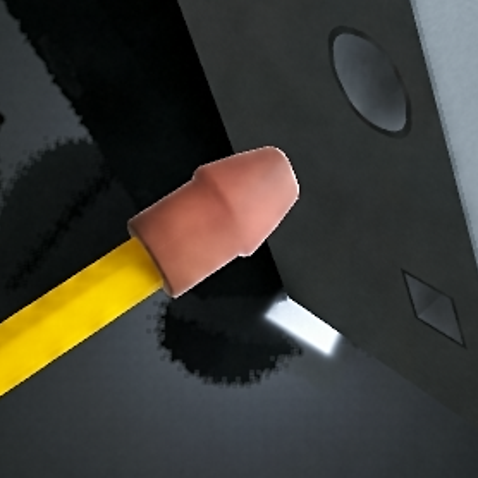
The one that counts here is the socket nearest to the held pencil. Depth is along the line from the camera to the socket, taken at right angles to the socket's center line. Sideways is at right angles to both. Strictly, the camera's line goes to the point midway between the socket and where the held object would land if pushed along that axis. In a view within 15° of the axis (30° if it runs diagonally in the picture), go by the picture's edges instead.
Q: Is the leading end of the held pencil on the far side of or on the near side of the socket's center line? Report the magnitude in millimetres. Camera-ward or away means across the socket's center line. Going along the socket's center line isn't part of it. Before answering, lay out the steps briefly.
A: Leading end at (287, 169), socket at (368, 82)
Gap along the axis ≈ 20.0 mm
Pushed straight in, it lands at (388, 93)
Its miss has a component of 9.3 px to the near side
Scale that way ≈ 3.39 px/mm
Offset = 9.3 / 3.39 = 2.7 mm
So: near side, 2.7 mm
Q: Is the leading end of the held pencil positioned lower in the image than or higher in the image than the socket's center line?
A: lower
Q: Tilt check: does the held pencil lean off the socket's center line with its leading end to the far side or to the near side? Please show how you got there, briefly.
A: If it were straight, the held pencil would be seen about 67° from end-on
It's seen about 75° from end-on
Its back end leans 75 - 67 = 8° to the far side, so its leading end points to the near side
So: near side
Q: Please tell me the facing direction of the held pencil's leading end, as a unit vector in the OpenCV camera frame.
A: [0.82, -0.48, 0.32]
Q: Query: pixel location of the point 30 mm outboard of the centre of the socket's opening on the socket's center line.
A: (214, 197)
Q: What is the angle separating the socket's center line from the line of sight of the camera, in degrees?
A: 60°
